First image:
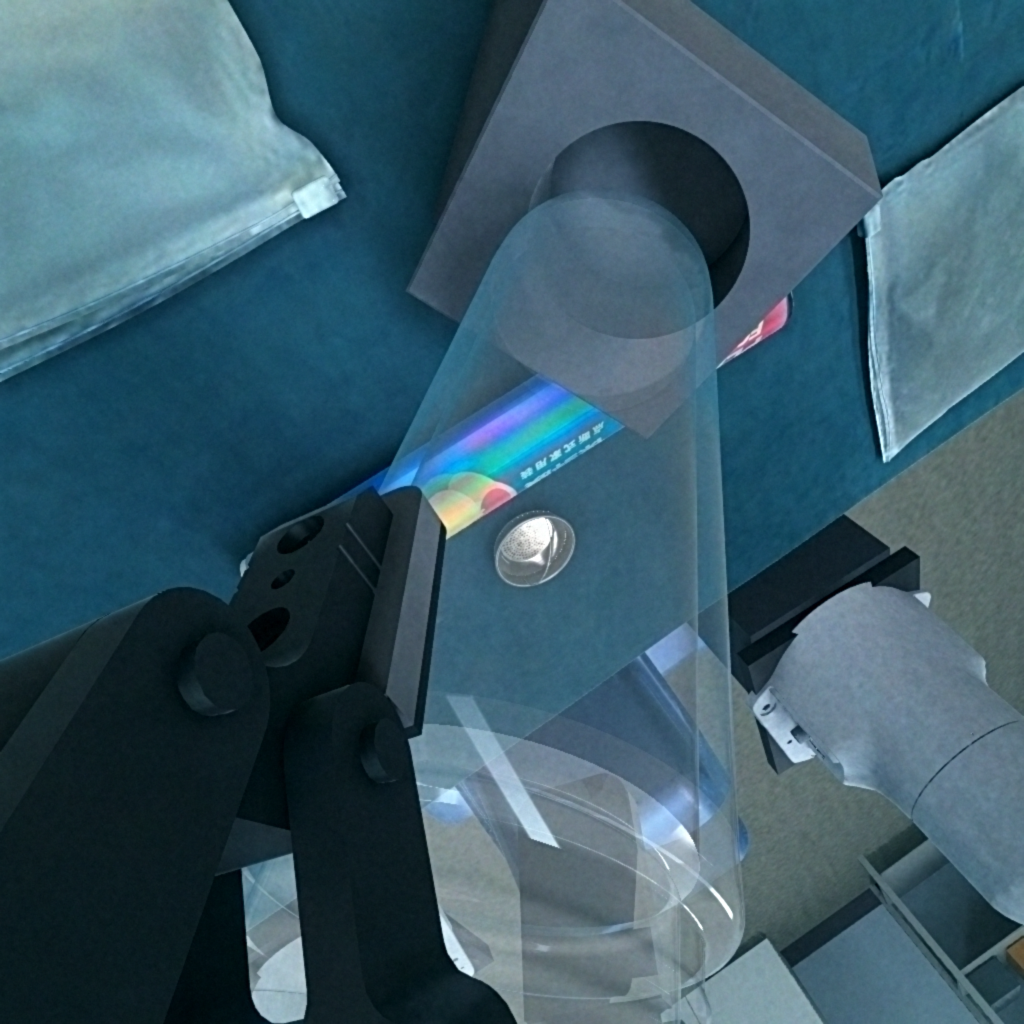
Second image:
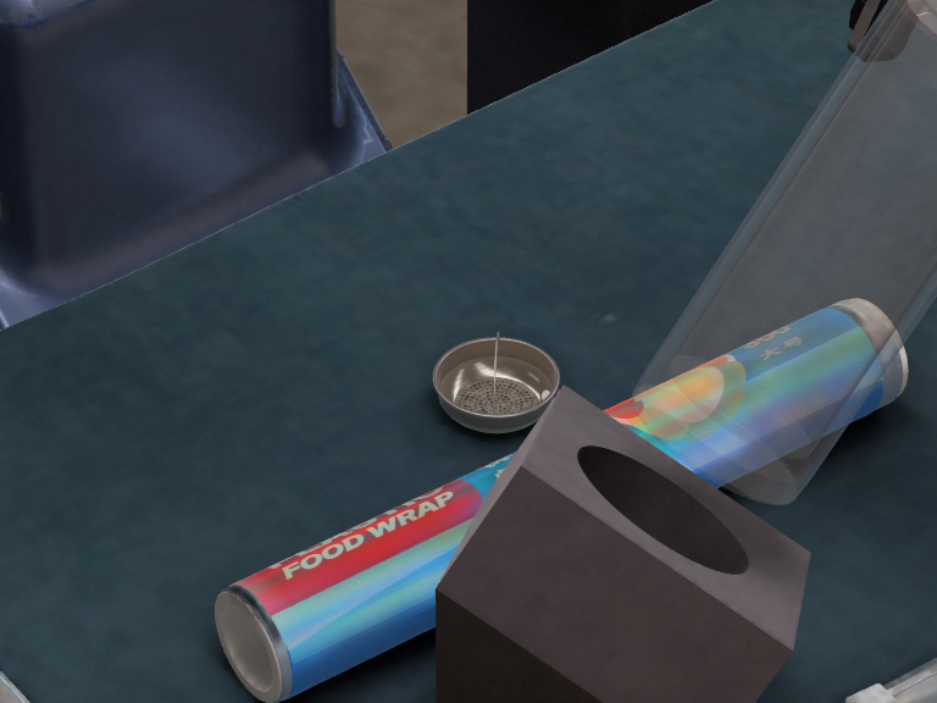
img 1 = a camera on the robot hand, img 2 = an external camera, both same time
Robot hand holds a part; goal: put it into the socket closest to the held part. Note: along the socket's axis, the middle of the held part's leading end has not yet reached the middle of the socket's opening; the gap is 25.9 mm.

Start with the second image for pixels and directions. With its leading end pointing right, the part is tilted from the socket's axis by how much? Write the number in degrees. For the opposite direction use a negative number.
1

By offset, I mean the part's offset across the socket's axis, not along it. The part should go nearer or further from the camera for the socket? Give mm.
Nearer, 10 mm.

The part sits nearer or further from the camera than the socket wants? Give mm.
Further, 10 mm.

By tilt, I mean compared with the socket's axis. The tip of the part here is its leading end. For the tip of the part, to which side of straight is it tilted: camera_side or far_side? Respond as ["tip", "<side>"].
["tip", "far_side"]
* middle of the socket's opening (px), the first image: (633, 241)
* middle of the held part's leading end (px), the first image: (597, 301)
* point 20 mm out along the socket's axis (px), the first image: (625, 270)
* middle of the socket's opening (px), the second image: (663, 509)
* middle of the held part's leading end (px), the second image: (714, 445)
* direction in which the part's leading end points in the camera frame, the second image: [-0.50, 0.79, 0.34]
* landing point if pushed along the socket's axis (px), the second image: (671, 504)
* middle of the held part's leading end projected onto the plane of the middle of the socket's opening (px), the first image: (610, 262)
